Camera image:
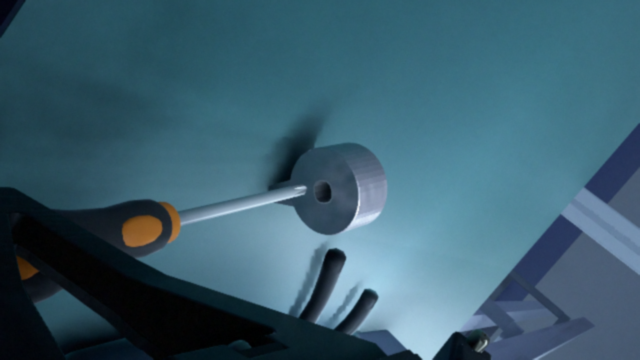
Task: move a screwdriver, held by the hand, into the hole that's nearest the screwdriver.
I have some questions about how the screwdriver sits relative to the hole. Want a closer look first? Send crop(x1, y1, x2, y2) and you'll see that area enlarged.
crop(240, 130, 350, 240)
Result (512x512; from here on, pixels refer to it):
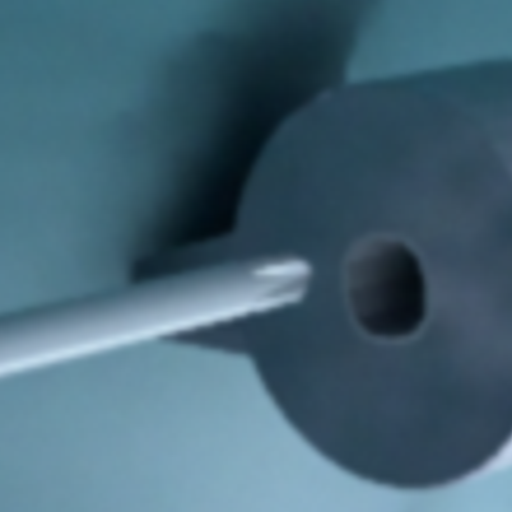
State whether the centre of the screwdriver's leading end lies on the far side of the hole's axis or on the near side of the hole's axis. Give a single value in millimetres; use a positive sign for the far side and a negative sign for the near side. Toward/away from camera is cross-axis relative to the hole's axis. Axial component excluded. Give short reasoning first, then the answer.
Leading end at (304, 272), hole at (386, 288)
Gap along the axis ≈ 1.9 mm
Pushed straight in, it lands at (319, 268)
Its miss has a component of 59.8 px to the far side
Scale that way ≈ 9.44 px/mm
Offset = 59.8 / 9.44 = 6.3 mm
Final answer: 6.3
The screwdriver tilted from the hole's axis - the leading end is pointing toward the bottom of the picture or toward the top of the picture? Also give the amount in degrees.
0°
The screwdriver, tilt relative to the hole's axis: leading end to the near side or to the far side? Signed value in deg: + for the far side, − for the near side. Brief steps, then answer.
If it were straight, the screwdriver would be seen about 41° from end-on
It's seen about 30° from end-on
Its tail end leans 41 - 30 = 11° to the near side, so its leading end points to the far side
Final answer: 11
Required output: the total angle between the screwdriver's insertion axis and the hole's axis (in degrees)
11°
